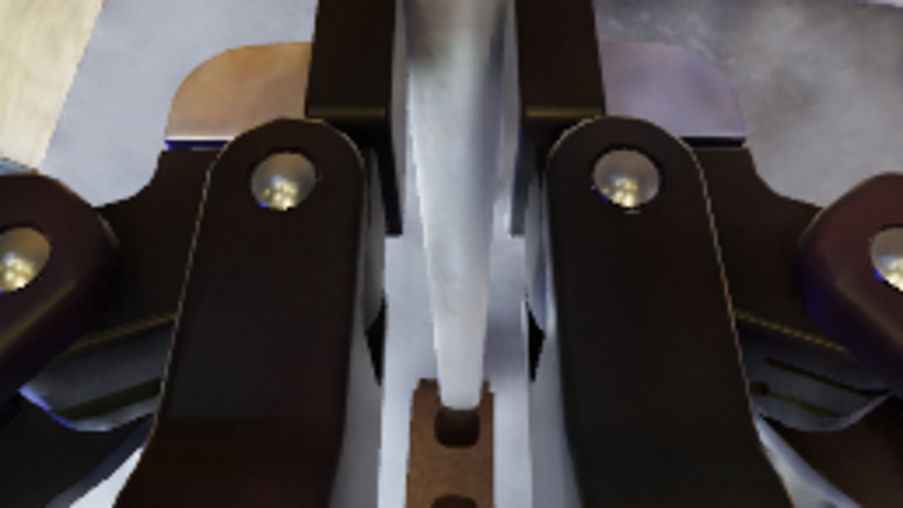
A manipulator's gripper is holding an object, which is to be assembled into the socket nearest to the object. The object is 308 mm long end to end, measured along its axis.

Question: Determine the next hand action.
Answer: Swing the object's tail end 9° farther from the camera, pivoting on its leading end. Move the object 5 mm closer to the camera. Then slide it straight in.
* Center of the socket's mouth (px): [457, 427]
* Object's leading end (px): [460, 393]
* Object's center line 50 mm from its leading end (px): [459, 331]
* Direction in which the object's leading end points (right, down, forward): [0.02, 0.56, 0.83]
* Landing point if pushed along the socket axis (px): [460, 408]
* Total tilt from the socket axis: 9°
